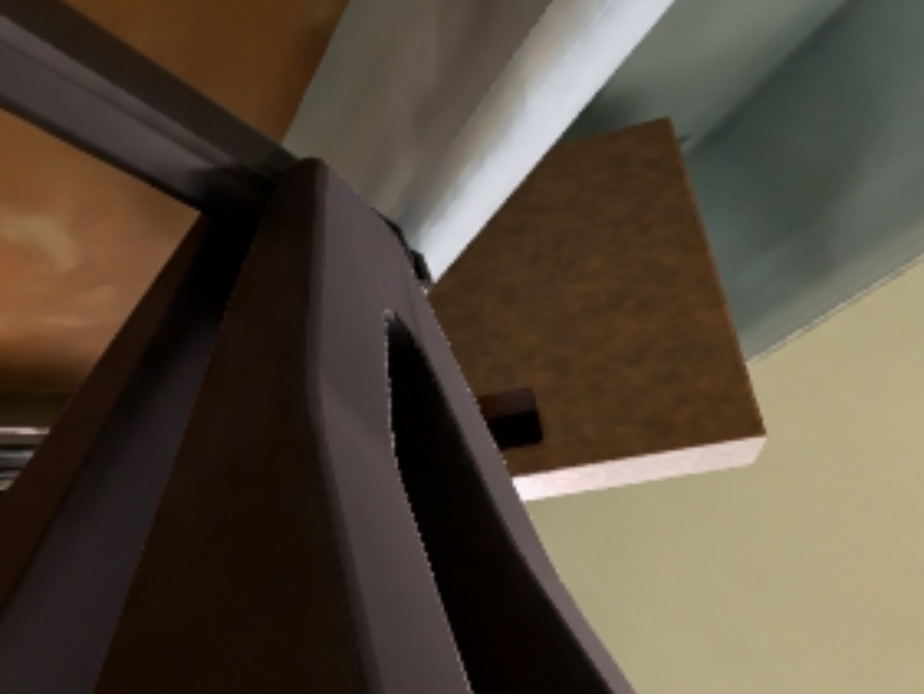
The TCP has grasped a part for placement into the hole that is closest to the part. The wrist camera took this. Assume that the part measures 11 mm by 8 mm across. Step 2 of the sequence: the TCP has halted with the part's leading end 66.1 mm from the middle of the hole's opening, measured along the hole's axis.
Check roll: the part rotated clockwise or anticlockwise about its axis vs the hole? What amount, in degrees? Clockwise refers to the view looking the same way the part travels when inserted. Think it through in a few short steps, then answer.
Across its leading end, its midline runs from [342, 303] to [427, 256]
Matched to the hole, that would run from [339, 293] to [429, 265]
So it's rolled about 12° anticlockwise
Answer: Anticlockwise, 12°

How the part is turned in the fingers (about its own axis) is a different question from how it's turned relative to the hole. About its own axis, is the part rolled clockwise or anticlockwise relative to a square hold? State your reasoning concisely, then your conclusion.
Across its leading end, its midline runs from [342, 303] to [427, 256]
Square in the fingers, that would run from [340, 297] to [429, 261]
So it's rolled about 7° anticlockwise
Answer: Anticlockwise

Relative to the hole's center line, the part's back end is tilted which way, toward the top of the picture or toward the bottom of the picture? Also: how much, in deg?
0°

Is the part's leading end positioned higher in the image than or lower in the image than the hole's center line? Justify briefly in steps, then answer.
Leading end at [383, 280], hole at [501, 420]
Gap along the axis ≈ 66.1 mm
Pushed straight in, it lands at [493, 394]
Its miss has a component of 26.5 px toward the top of the picture
Scale that way ≈ 6.01 px/mm
Offset = 26.5 / 6.01 = 4.4 mm
Answer: Higher

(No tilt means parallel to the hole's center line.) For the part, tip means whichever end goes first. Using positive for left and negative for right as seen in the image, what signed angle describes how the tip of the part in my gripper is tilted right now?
-12°

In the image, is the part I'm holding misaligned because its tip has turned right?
Yes

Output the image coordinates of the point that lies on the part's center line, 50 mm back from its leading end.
[28, 80]

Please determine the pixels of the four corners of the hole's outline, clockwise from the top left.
[460, 399], [532, 386], [544, 442], [470, 455]

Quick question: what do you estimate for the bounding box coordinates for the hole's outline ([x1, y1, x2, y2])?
[460, 386, 544, 455]

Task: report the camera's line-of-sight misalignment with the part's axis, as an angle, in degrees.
32°

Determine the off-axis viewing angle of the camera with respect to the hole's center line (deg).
13°

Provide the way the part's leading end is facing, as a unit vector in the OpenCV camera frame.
[0.51, 0.31, 0.80]
